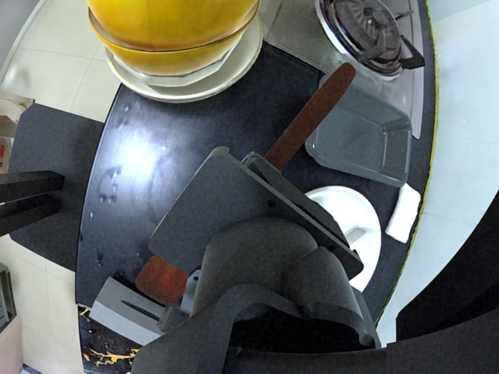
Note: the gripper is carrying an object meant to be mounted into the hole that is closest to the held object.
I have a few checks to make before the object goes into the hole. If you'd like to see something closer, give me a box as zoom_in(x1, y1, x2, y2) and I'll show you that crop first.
zoom_in(90, 110, 350, 370)
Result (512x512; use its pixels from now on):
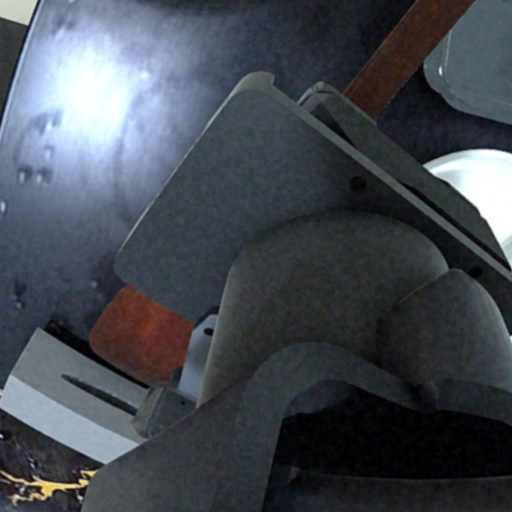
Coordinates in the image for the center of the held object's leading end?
(135, 378)
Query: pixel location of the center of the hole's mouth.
(119, 402)
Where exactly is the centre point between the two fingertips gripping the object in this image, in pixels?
(331, 138)
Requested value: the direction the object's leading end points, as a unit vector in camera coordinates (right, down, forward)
[-0.63, 0.77, 0.14]
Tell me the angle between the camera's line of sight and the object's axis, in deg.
44
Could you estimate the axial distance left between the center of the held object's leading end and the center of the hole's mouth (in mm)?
19.1
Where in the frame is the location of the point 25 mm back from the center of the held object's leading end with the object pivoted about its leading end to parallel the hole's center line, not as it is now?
(153, 357)
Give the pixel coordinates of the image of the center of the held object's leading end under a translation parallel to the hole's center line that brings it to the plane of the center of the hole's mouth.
(123, 392)
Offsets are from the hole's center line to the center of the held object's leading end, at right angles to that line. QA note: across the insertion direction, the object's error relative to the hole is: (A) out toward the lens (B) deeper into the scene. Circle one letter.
B
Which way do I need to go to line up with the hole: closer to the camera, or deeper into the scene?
Closer to the camera.
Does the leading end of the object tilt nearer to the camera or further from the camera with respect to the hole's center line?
Nearer
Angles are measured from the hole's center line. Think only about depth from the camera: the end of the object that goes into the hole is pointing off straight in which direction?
Toward the camera
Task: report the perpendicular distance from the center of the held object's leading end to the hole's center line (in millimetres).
9.0
